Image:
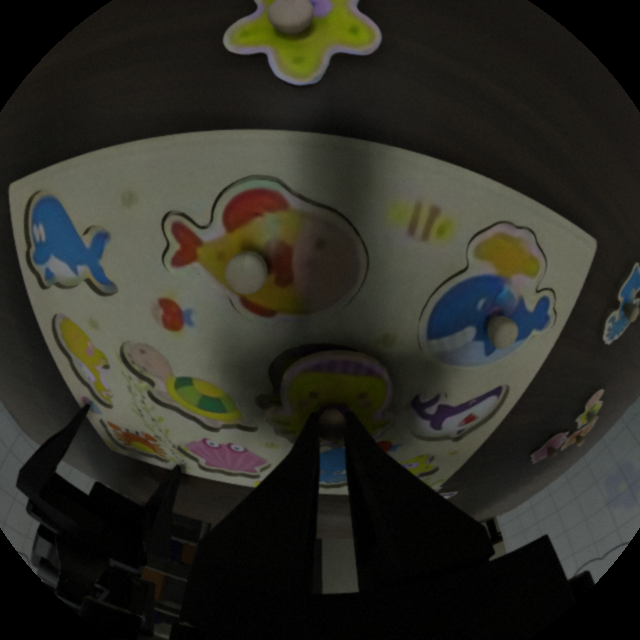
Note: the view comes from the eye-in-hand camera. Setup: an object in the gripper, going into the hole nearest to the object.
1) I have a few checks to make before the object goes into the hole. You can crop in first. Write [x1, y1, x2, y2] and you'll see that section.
[210, 210, 490, 490]
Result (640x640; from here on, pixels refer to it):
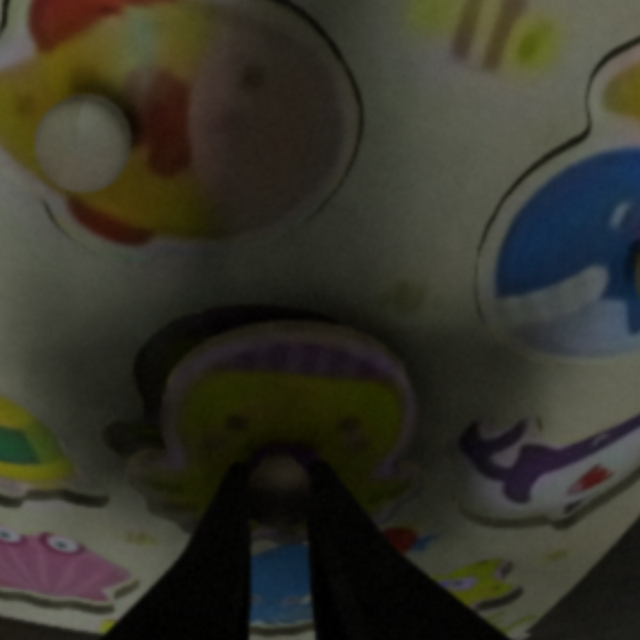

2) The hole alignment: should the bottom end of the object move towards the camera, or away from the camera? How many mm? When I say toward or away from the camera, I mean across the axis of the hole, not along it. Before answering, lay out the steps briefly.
Leading end at (282, 452), hole at (253, 428)
Gap along the axis ≈ 6.0 mm
Pushed straight in, it lands at (280, 429)
Its miss has a component of 1.2 px away from the camera
Scale that way ≈ 3.28 px/mm
Offset = 1.2 / 3.28 = 0.4 mm
Answer: Towards, 0.4 mm

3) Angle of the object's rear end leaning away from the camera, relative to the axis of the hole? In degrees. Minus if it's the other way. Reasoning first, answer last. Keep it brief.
If it were straight, the object would be seen about 51° from end-on
It's seen about 45° from end-on
Its rear end leans 51 - 45 = 6° towards the camera, so its leading end points away from the camera
Answer: -6

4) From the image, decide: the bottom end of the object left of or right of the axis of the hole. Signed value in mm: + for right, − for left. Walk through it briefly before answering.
Leading end at (282, 452), hole at (253, 428)
Gap along the axis ≈ 6.0 mm
Pushed straight in, it lands at (280, 429)
Its miss has a component of 27.3 px right
Scale that way ≈ 5.01 px/mm
Offset = 27.3 / 5.01 = 5.4 mm
Answer: 5.4
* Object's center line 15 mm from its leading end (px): (285, 511)
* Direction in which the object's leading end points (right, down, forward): [-0.01, -0.43, 0.90]
